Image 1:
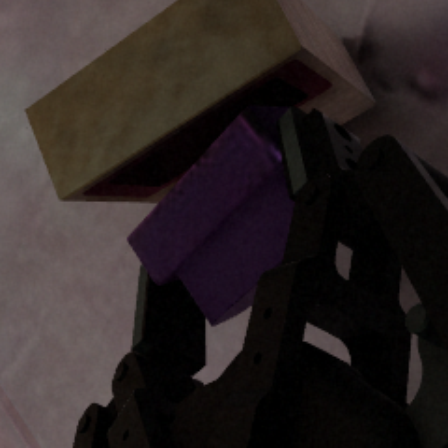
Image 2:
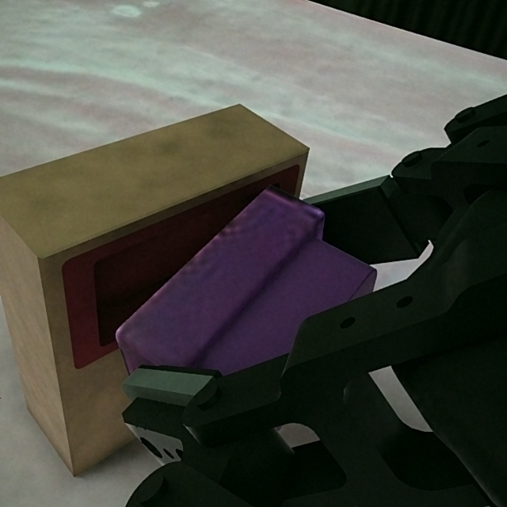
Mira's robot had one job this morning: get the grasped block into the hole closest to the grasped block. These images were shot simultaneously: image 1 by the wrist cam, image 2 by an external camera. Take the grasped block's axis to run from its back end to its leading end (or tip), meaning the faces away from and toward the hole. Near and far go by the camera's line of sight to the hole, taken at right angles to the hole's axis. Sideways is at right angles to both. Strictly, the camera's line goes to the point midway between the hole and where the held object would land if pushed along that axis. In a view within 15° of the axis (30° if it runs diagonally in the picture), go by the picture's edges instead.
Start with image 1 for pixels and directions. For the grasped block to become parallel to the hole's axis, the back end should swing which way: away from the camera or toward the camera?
Away

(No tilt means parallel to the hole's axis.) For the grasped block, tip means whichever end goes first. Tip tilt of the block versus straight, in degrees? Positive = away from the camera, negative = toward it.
+5°

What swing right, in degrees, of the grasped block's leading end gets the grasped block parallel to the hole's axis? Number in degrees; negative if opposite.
11

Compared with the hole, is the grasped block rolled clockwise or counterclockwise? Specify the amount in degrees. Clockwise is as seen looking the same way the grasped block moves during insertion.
Counterclockwise, 11°

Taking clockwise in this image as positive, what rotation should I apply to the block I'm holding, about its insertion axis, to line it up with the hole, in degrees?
+11°
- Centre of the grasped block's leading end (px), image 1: (211, 173)
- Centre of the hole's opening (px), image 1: (210, 138)
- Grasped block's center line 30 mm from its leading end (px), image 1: (266, 248)
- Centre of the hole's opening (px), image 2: (194, 261)
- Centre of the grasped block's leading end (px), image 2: (205, 285)
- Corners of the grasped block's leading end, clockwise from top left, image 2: (113, 332), (272, 182), (269, 252), (134, 394)
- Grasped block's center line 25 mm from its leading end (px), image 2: (278, 330)
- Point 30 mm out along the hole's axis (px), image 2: (262, 323)
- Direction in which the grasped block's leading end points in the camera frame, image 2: [-0.80, -0.45, 0.39]
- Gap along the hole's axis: 10.7 mm
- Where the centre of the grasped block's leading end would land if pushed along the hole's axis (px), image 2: (182, 264)
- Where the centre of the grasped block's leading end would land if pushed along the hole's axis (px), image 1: (198, 145)

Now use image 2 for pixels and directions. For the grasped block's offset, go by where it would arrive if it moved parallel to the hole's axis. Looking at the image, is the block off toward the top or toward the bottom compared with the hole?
It's off toward the bottom of the image.

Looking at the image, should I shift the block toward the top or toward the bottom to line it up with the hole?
Shift it toward the top of the image.
